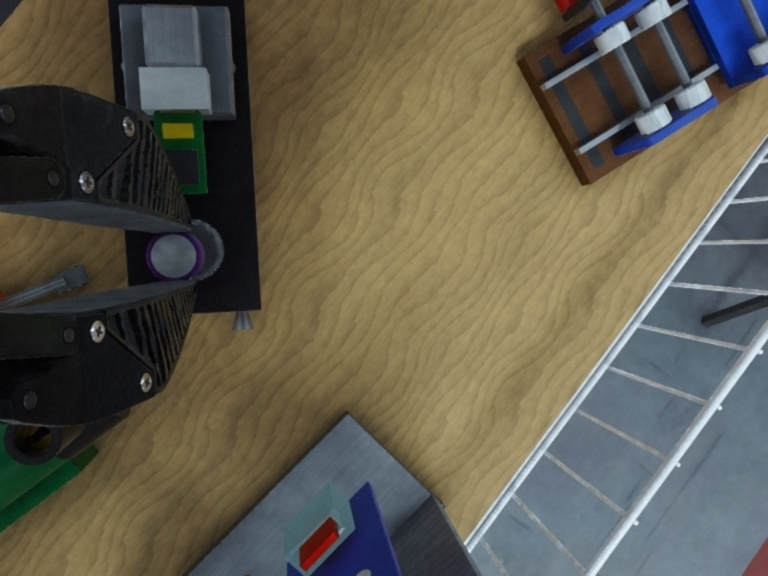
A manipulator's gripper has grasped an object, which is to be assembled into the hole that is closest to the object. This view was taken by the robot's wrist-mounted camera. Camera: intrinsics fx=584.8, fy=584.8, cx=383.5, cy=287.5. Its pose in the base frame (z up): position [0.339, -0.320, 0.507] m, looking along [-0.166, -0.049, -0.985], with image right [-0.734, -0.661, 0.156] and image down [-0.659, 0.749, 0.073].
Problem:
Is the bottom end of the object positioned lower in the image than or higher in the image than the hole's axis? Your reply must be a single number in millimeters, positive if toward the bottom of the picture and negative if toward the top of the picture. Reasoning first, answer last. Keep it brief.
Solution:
Leading end at x=179, y=256, hole at x=190, y=250
Gap along the axis ≈ 6.8 mm
Pushed straight in, it lands at x=182, y=255
Its miss has a component of 5.4 px toward the bottom of the picture
Scale that way ≈ 2.74 px/mm
Offset = 5.4 / 2.74 = 2.0 mm
So: 2.0

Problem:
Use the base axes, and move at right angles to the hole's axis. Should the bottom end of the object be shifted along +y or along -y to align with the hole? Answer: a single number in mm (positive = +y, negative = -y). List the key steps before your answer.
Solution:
Move right ≈ 2.7 mm, along [-0.74, -0.67, 0.00]
Move toward the bottom of the picture ≈ -2.0 mm, along [-0.67, 0.74, 0.00]
y: 2.7 × -0.67 + -2.0 × 0.74 = -3.3 mm
So: -3.3

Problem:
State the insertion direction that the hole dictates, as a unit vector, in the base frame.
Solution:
[0.00, 0.00, -1.00]

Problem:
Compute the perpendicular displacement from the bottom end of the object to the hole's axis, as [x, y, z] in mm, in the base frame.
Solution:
[-0.7, -3.3, 0.0]

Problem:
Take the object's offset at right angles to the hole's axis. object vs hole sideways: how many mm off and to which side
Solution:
2.7 mm, left

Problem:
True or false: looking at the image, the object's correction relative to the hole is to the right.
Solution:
True

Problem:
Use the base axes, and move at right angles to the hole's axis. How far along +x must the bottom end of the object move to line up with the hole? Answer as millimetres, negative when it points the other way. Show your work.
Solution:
Move right ≈ 2.7 mm, along [-0.74, -0.67, 0.00]
Move toward the bottom of the picture ≈ -2.0 mm, along [-0.67, 0.74, 0.00]
x: 2.7 × -0.74 + -2.0 × -0.67 = -0.7 mm
So: -0.7

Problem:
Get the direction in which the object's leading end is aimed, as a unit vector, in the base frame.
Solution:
[-0.01, 0.02, -1.00]

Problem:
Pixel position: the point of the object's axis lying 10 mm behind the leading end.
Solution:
x=173, y=256

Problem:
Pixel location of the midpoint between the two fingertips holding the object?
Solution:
x=179, y=255

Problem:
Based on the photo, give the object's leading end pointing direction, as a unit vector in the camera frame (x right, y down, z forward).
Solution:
[-0.16, -0.05, 0.99]

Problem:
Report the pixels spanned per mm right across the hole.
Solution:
2.8
